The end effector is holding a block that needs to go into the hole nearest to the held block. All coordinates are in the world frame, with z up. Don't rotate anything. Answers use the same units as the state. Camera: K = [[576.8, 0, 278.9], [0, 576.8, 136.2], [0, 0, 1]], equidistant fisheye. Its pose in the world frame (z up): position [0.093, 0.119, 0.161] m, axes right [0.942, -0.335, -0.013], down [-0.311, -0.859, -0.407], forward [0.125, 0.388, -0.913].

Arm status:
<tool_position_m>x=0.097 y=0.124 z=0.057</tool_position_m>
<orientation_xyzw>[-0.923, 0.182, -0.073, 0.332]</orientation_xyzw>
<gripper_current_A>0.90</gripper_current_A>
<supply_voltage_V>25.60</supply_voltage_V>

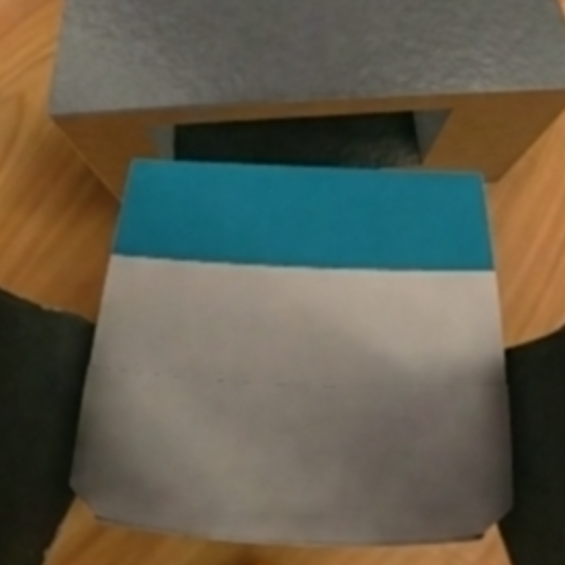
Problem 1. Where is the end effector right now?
x=0.097 y=0.124 z=0.057
